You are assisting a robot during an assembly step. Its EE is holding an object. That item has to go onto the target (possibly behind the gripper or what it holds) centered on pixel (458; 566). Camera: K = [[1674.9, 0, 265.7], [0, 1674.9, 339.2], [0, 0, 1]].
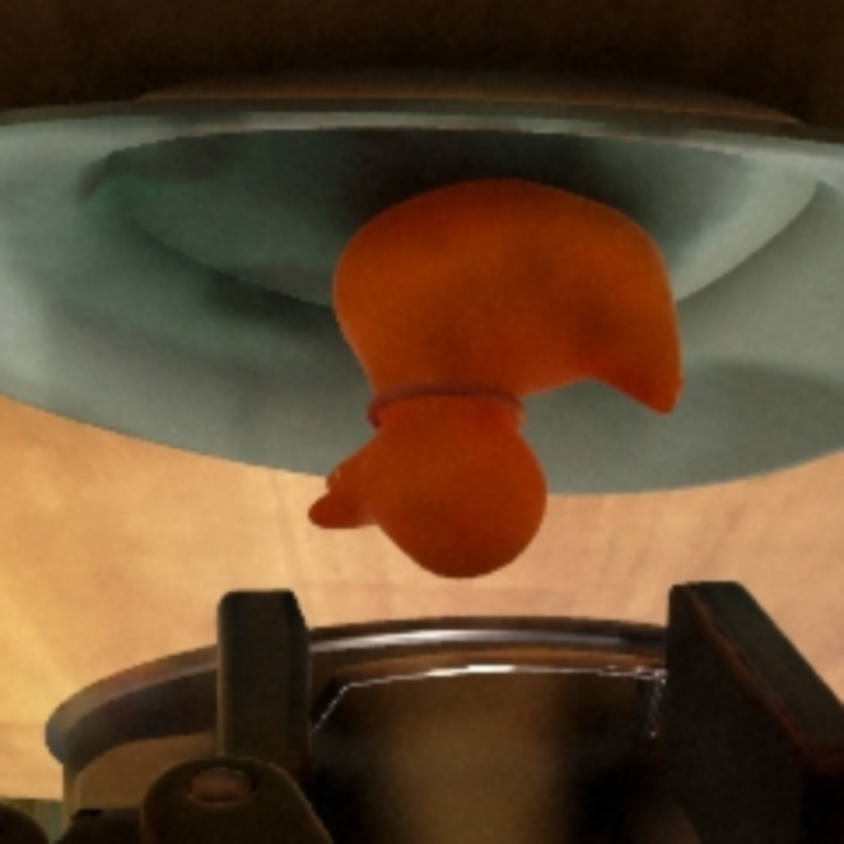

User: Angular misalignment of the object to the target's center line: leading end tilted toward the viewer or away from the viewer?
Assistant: Away
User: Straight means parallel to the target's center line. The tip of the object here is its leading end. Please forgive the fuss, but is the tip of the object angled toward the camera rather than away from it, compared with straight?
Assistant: No
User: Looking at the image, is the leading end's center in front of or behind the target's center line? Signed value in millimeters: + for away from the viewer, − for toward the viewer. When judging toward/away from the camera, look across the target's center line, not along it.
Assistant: 2
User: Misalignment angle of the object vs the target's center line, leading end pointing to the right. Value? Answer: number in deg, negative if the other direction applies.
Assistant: -6
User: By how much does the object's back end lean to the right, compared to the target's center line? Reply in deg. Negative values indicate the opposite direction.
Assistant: 6
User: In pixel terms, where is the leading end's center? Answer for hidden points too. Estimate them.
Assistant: (417, 721)
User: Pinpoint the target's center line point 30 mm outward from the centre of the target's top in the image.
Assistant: (453, 797)
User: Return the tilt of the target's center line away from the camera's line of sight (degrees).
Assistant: 74
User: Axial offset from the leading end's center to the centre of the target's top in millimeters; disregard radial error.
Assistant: 20 mm
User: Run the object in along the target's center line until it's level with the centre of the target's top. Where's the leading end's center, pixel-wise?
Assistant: (421, 569)
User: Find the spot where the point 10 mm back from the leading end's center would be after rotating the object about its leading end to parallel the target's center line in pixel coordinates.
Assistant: (414, 800)
